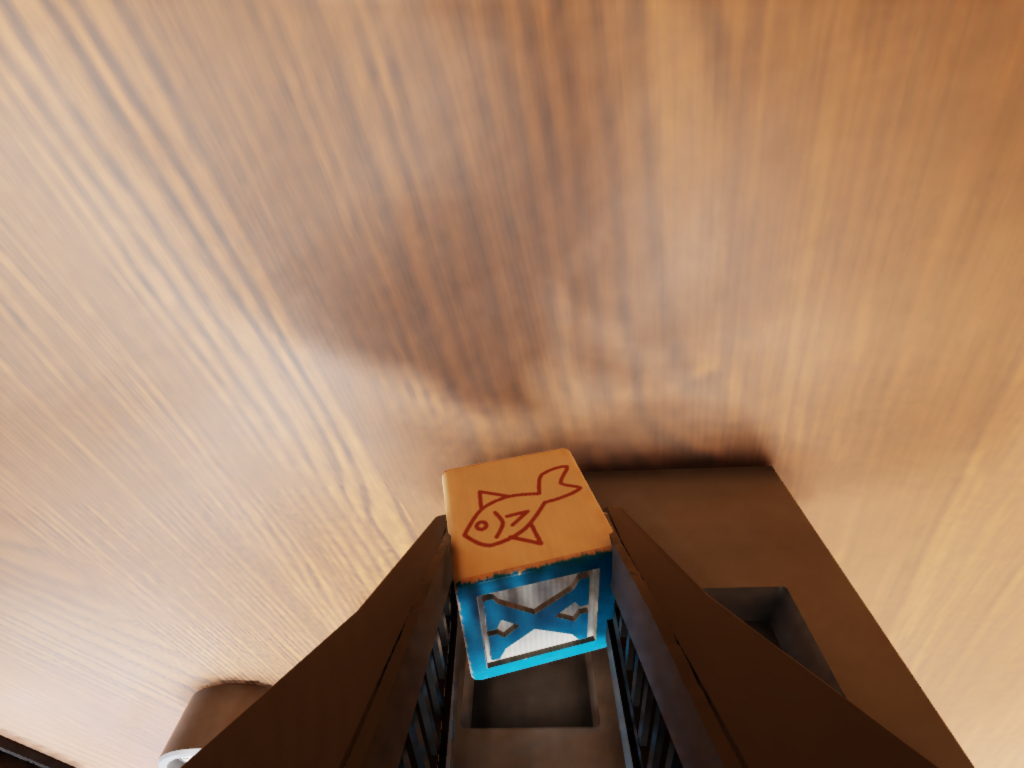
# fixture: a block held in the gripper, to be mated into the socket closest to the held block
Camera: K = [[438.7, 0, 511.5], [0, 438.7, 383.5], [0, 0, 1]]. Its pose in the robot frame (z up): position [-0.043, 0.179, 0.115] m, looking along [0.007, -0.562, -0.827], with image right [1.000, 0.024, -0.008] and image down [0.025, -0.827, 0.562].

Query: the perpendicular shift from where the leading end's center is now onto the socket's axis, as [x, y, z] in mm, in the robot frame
[-0.6, -0.1, 2.3]

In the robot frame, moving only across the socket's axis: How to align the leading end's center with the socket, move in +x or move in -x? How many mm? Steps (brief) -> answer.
Move right ≈ -0.7 mm, along [1.00, 0.08, -0.05]
Move away from the camera ≈ -2.2 mm, along [-0.05, 0.00, -1.00]
x: -0.7 × 1.0 + -2.2 × -0.05 = -0.6 mm
=> -x, 0.6 mm

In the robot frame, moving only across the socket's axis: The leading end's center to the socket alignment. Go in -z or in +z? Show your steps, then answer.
Move right ≈ -0.7 mm, along [1.00, 0.08, -0.05]
Move away from the camera ≈ -2.2 mm, along [-0.05, 0.00, -1.00]
z: -0.7 × -0.05 + -2.2 × -1.0 = 2.2 mm
=> +z

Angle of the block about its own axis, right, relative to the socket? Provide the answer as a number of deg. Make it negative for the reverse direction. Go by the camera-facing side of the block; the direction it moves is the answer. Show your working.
Across its leading end, its midline runs from (463, 613) to (589, 584)
Matched to the socket, that would run from (463, 600) to (592, 597)
So it's rolled about 13° right
=> +13

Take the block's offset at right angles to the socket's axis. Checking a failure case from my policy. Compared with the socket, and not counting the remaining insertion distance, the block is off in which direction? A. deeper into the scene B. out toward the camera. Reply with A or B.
A

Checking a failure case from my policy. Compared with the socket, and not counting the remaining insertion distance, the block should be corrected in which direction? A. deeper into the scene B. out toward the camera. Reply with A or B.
B

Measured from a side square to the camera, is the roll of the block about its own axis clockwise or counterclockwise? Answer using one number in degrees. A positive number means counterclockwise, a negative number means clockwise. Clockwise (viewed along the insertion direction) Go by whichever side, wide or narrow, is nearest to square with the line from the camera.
+11

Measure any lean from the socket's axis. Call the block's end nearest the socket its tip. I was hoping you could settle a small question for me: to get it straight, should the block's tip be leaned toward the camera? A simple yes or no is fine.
No

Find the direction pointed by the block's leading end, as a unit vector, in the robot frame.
[0.08, -0.99, 0.08]

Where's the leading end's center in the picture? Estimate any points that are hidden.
(527, 598)

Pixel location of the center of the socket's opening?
(528, 651)

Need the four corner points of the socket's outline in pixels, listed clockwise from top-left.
(471, 593), (583, 591), (601, 726), (459, 728)

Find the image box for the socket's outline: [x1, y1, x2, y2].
[459, 591, 601, 728]

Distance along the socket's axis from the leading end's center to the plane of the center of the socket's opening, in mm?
20.3 mm

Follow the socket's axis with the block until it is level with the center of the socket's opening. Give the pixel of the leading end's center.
(530, 642)

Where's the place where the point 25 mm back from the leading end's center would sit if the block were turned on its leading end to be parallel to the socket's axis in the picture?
(523, 529)
